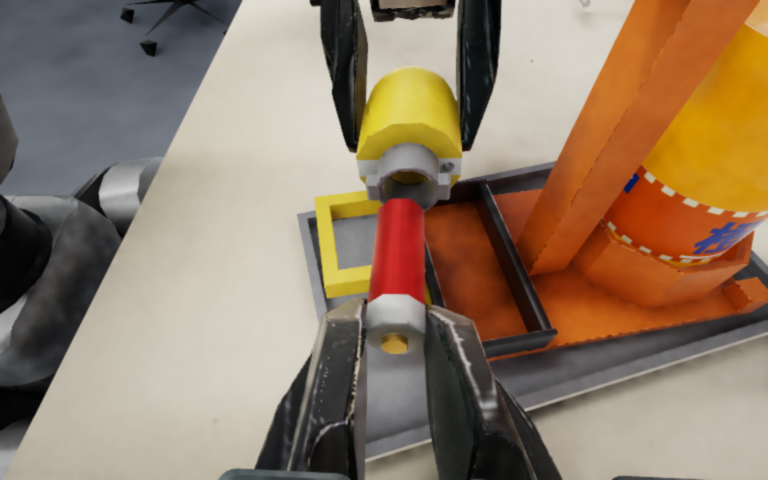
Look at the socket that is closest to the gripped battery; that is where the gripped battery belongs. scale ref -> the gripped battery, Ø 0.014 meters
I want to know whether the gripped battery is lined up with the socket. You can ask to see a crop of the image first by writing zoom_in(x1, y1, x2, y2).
zoom_in(280, 170, 520, 410)
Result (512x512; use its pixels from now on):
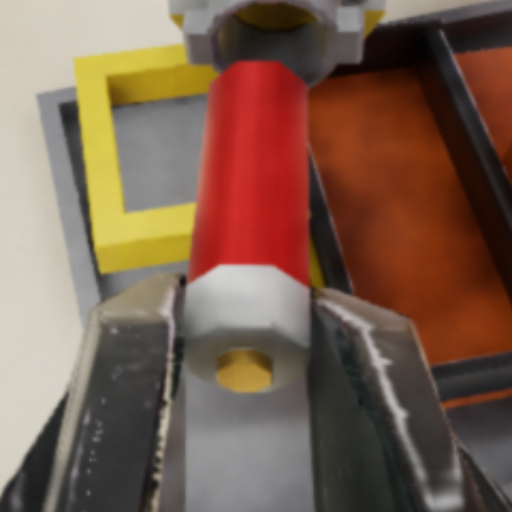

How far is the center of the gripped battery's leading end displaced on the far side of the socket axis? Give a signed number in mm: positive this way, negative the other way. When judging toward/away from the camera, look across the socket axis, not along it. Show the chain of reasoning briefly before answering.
Leading end at [258, 95], socket at [273, 48]
Gap along the axis ≈ 4.6 mm
Pushed straight in, it lands at [259, 72]
Its miss has a component of 24.6 px further from the camera
Scale that way ≈ 4.92 px/mm
Offset = 24.6 / 4.92 = 5.0 mm
So: +5.0

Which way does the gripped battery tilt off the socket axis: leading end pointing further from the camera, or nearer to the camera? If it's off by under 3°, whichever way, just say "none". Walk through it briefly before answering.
If it were straight, the gripped battery would be seen about 46° from end-on
It's seen about 42° from end-on
Its tail end leans 46 - 42 = 4° nearer to the camera, so its leading end points further from the camera
So: Further

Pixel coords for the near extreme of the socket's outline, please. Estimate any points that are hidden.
[275, 3]

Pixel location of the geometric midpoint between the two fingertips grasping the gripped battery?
[244, 302]

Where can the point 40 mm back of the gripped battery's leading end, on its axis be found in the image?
[246, 331]

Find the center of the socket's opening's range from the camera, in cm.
12.4 cm

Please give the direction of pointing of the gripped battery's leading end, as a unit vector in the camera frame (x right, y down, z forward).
[0.06, -0.71, 0.70]

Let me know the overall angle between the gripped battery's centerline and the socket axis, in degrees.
5°
